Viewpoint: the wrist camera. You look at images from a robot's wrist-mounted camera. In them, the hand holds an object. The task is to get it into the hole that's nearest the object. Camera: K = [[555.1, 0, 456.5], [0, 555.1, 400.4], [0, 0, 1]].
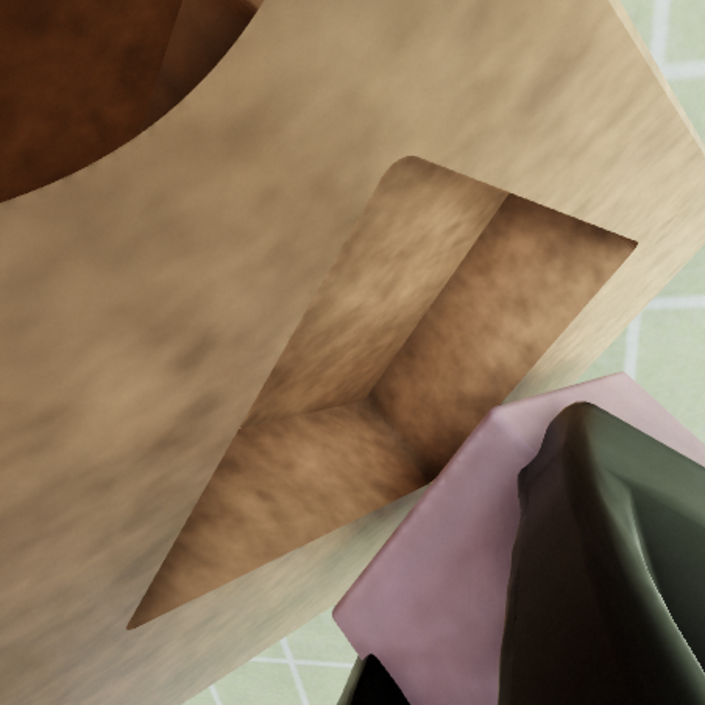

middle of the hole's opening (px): (424, 406)
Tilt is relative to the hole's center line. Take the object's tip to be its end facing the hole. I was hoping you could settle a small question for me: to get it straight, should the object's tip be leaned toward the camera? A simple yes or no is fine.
Yes
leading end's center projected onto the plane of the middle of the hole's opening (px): (462, 450)
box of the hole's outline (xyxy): [121, 149, 640, 635]
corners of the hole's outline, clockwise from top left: (397, 149), (640, 242), (432, 482), (121, 635)
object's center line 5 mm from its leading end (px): (515, 510)
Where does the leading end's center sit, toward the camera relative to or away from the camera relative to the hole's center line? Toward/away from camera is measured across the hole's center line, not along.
away
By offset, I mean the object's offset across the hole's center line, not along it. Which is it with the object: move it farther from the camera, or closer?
Move it closer to the camera, 24.4 mm.
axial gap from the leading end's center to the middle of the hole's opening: 4.9 mm
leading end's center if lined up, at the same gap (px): (462, 448)
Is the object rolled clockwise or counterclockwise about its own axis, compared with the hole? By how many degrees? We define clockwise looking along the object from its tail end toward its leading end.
counterclockwise, 1°
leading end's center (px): (487, 479)
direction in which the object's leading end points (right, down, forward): [-0.64, -0.69, 0.33]
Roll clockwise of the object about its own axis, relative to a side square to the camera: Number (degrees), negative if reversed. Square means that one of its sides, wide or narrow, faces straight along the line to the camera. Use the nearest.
-33
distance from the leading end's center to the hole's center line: 24.4 mm
